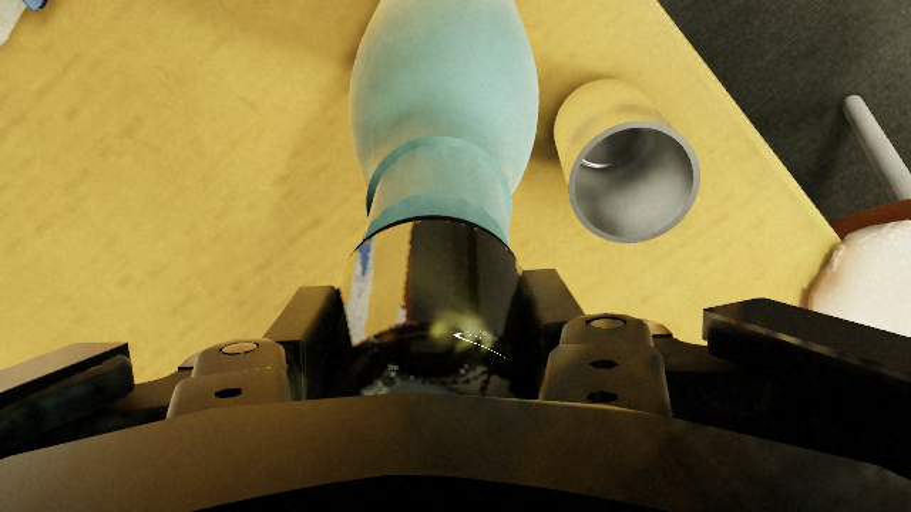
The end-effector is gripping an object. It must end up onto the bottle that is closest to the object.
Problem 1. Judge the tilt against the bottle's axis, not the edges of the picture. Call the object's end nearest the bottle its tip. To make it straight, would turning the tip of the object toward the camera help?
No
